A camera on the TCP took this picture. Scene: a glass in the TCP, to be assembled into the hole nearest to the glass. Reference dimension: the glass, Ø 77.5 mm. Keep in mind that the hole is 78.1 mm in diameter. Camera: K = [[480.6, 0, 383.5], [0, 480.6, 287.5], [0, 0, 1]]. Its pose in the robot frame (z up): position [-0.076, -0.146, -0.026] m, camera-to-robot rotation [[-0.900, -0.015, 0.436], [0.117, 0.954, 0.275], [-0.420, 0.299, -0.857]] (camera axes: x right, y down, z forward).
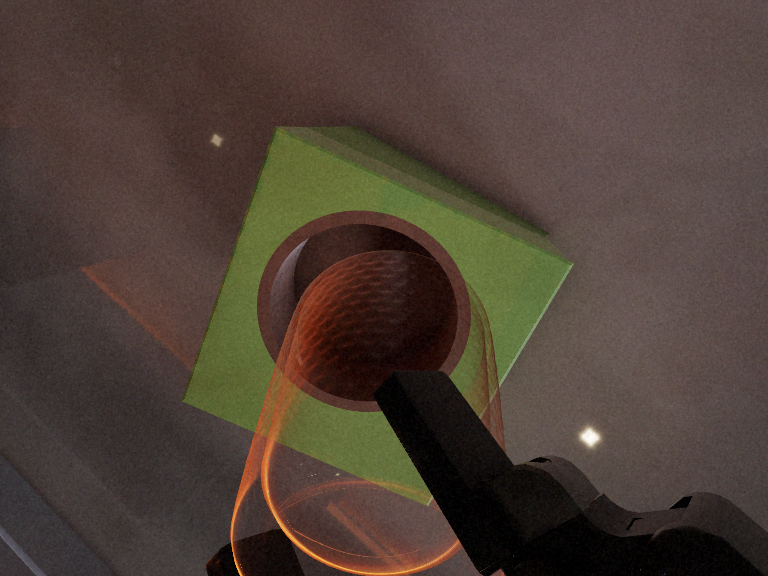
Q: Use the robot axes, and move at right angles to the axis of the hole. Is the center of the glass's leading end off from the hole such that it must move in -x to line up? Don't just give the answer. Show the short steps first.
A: Move right ≈ -13.5 mm, along [-0.88, 0.36, -0.32]
Move away from the camera ≈ -2.2 mm, along [0.35, 0.93, 0.10]
x: -13.5 × -0.88 + -2.2 × 0.35 = 11.1 mm
Answer: no
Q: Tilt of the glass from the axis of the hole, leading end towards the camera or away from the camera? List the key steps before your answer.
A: Leading end at x=390, y=343
50 mm back along its center line: x=381, y=428
If it were straight, that would be at x=376, y=414
The difference has a component of 12.9 px away from the camera
At about 2.93 px/mm, that's 12.9 / 2.93 = 4.4 mm
Its tail end leans asin(4.4 / 50) = 5° that way, so its leading end points towards the camera
Answer: towards
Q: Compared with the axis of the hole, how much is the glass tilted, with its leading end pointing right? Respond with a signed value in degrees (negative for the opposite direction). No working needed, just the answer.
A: -3
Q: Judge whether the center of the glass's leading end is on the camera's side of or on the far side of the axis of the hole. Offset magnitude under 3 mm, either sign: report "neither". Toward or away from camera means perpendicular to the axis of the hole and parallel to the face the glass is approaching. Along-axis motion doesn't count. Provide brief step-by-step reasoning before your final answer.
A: Leading end at x=390, y=343, hole at x=361, y=318
Gap along the axis ≈ 11.6 mm
Pushed straight in, it lands at x=392, y=331
Its miss has a component of 5.0 px away from the camera
Scale that way ≈ 2.23 px/mm
Offset = 5.0 / 2.23 = 2.2 mm
Answer: neither
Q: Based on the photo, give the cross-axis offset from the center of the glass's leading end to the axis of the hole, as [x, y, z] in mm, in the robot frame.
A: [11.0, -7.0, 4.1]
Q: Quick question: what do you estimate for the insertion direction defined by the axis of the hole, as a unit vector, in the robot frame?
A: [0.34, -0.02, -0.94]
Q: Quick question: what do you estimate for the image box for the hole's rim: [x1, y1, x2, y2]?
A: [269, 224, 457, 401]
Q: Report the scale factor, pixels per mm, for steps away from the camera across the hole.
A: 2.2
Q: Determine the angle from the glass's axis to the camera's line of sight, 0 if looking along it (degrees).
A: 30
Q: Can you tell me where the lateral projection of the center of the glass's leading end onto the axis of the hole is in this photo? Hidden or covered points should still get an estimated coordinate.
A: x=357, y=329
